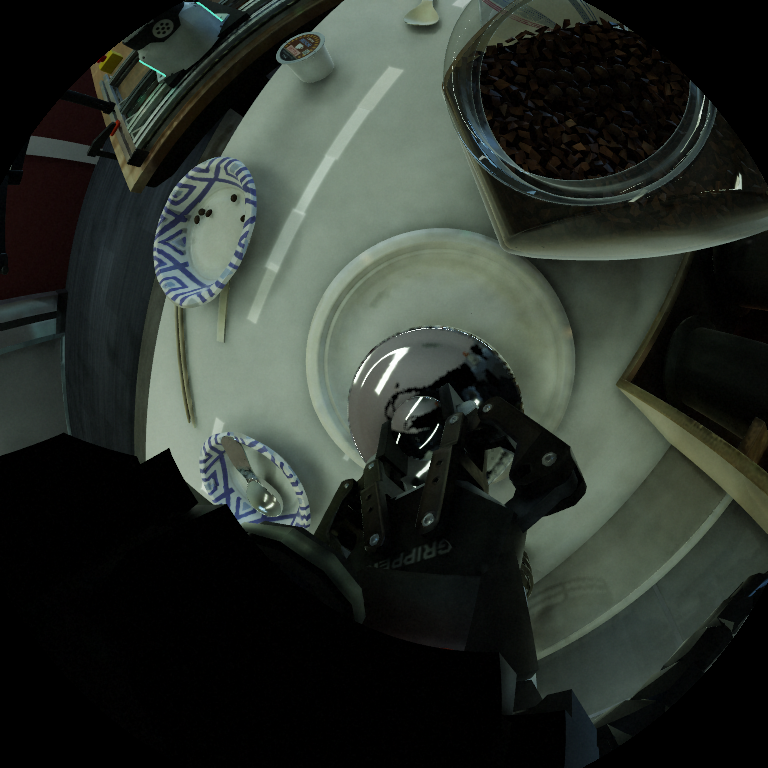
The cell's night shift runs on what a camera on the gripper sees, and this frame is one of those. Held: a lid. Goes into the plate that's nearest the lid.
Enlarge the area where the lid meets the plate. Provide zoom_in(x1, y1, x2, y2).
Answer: zoom_in(140, 220, 580, 660)
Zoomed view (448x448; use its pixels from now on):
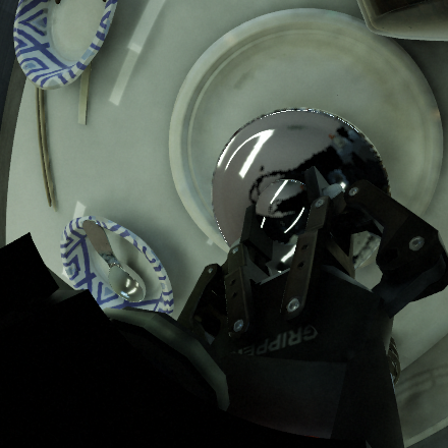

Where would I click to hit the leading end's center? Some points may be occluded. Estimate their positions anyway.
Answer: (299,198)

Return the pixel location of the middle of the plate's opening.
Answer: (306,157)

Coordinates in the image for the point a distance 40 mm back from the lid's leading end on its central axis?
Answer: (287,214)

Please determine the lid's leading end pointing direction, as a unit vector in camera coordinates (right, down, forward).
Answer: [0.34, -0.15, 0.93]

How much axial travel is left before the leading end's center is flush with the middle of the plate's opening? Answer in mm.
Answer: Unclear from nearly end-on: roughly 5 to 29 mm. A look from the side would settle it.

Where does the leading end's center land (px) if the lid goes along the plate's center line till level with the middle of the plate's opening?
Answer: (300,188)

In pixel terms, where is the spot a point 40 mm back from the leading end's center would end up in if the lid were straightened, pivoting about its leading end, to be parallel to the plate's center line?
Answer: (297,222)

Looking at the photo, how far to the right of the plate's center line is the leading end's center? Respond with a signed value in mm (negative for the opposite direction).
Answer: -2.7

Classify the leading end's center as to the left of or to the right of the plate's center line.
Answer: Left

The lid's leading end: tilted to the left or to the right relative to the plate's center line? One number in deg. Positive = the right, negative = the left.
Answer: 9

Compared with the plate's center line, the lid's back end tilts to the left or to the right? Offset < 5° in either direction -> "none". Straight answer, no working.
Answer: Left

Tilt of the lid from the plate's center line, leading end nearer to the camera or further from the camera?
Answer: Further

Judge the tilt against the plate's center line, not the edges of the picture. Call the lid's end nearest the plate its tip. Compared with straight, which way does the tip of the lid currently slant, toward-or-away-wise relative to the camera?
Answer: Away from the camera

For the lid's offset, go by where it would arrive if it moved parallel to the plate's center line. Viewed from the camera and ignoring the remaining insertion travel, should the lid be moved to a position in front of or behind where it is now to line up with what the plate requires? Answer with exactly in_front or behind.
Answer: in_front
